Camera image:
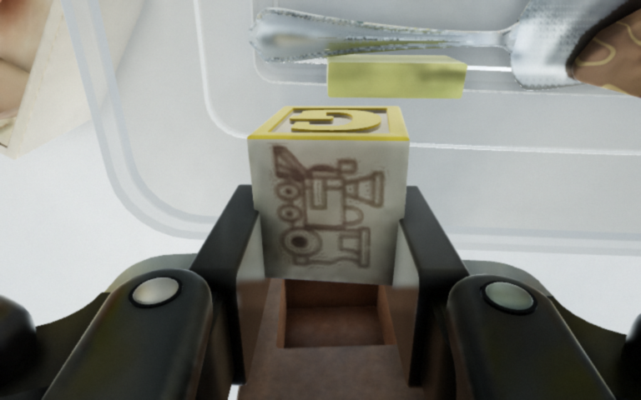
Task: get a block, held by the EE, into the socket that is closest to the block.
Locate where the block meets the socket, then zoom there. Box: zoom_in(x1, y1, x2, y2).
zoom_in(180, 20, 560, 400)
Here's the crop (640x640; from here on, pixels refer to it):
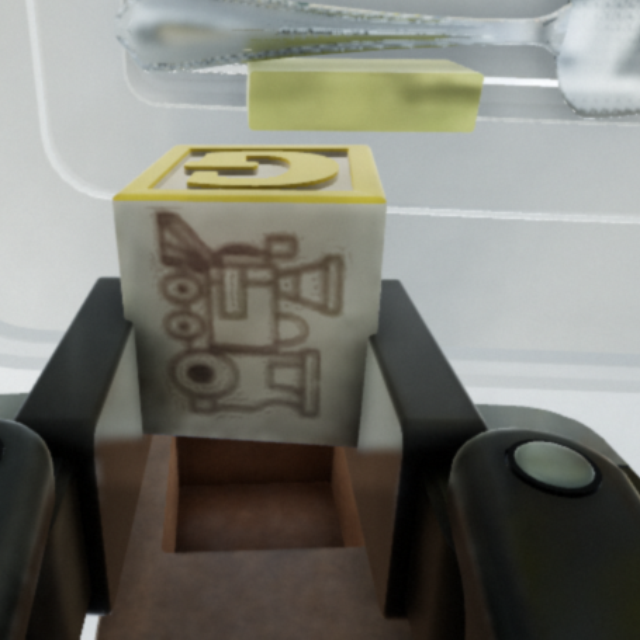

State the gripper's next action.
Tilt the block's rear end 4.3° closer to the camera, pivoting on its leading end. Twist it 9.6° counterclockwise, as seen from its rear end. Shift the block 0.5 mm farther from the camera. Then push it straight in.

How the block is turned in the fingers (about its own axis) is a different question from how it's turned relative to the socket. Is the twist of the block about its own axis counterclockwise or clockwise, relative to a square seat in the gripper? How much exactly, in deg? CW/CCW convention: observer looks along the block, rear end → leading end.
clockwise, 7.2°

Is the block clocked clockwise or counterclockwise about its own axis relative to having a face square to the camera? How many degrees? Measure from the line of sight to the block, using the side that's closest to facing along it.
clockwise, 6.0°

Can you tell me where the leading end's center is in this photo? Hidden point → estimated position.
[261, 379]

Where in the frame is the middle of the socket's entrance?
[261, 469]

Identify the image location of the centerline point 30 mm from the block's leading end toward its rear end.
[259, 169]

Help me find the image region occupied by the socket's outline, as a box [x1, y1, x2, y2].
[161, 406, 375, 553]

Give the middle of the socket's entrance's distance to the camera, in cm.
10.1 cm

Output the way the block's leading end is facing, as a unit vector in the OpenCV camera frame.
[0.02, 0.91, 0.42]

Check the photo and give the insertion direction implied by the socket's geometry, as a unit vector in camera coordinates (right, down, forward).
[0.01, 0.88, 0.48]

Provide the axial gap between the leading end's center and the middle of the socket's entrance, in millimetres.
17.8 mm

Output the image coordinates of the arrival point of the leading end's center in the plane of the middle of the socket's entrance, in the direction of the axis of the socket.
[260, 472]
